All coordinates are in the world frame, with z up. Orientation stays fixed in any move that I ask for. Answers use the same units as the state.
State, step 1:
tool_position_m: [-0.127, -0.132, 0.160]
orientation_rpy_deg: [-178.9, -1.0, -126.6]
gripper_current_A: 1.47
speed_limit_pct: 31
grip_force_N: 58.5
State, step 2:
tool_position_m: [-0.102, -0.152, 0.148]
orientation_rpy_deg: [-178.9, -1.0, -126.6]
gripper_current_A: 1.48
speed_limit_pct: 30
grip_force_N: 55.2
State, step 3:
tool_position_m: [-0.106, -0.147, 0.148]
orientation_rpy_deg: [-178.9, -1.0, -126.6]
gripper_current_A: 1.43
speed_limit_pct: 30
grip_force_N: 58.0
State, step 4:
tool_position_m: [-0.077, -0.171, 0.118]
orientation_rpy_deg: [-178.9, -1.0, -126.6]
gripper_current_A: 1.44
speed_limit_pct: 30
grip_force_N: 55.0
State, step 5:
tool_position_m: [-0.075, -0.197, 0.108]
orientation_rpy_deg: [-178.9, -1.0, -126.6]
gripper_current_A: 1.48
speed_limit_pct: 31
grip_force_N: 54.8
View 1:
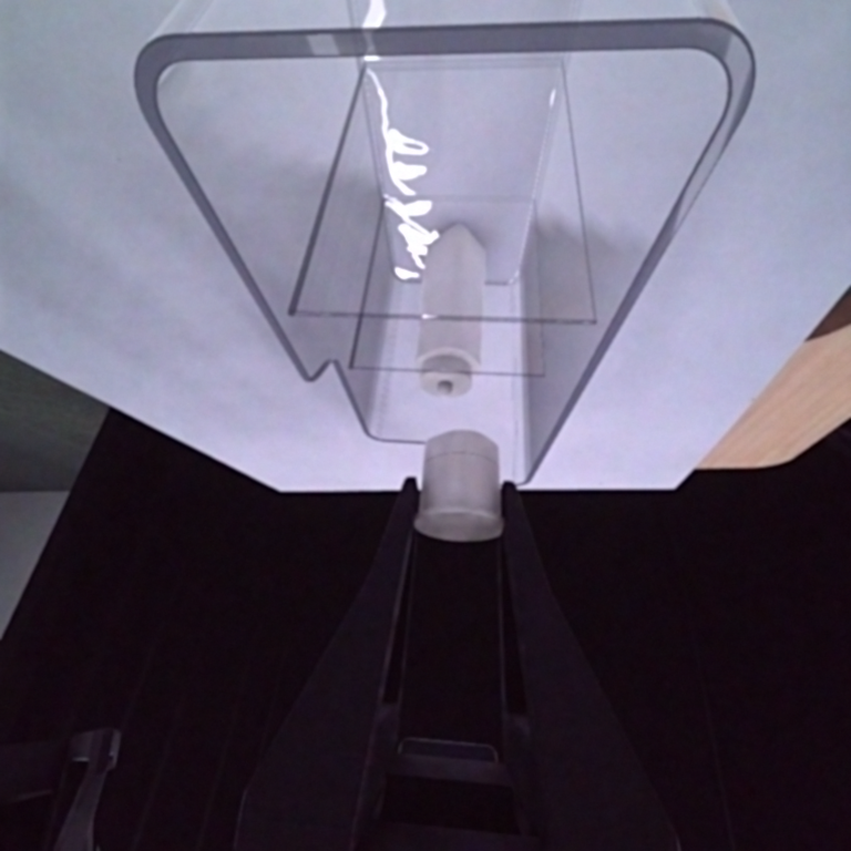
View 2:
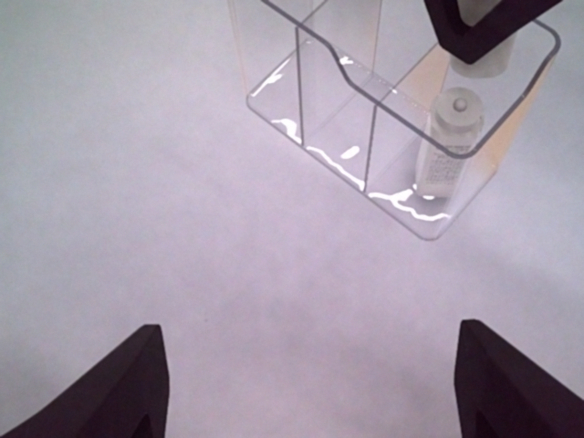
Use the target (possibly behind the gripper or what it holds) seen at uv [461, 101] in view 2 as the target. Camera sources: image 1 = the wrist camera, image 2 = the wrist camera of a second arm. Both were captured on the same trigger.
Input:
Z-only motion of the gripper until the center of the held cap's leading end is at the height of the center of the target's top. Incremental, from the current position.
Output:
[0.000, 0.000, -0.022]
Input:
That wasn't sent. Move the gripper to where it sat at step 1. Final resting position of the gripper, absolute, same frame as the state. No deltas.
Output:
[-0.127, -0.132, 0.160]
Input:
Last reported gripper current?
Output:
1.48 A
